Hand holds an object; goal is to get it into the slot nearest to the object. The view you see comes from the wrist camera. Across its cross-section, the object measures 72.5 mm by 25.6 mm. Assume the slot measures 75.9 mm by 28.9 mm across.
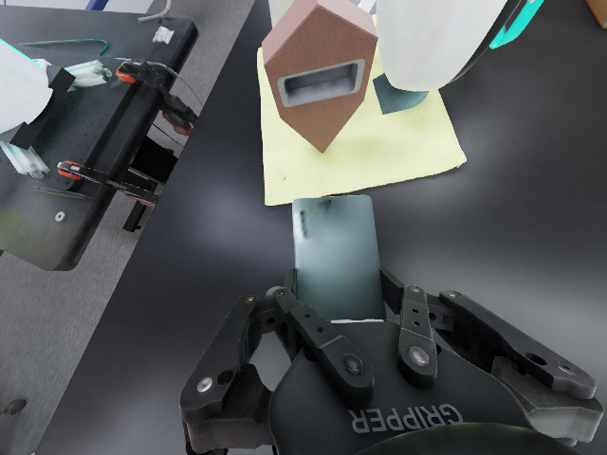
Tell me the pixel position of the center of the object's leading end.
(329, 199)

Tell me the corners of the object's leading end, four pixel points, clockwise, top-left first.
(294, 197), (369, 193), (360, 201), (294, 205)

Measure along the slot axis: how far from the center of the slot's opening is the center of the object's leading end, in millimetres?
126.0 mm

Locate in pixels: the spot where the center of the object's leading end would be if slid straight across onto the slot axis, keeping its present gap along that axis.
(340, 194)

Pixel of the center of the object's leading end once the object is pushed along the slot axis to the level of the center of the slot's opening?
(312, 95)

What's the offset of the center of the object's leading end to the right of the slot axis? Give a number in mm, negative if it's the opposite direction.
-10.5

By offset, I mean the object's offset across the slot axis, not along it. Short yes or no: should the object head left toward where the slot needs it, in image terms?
No

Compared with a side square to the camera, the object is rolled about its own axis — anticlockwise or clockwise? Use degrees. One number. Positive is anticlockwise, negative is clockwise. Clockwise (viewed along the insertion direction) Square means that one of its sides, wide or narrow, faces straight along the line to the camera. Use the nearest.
-11

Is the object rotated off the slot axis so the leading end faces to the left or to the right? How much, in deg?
Right, 5°

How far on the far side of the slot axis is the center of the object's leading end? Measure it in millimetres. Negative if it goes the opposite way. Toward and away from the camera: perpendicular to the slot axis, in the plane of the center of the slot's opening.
8.4

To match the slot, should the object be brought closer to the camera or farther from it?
Closer

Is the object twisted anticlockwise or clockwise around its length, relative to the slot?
Clockwise

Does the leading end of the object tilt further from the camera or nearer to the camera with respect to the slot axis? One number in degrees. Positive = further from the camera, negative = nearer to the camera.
-3

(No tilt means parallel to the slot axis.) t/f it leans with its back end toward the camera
false
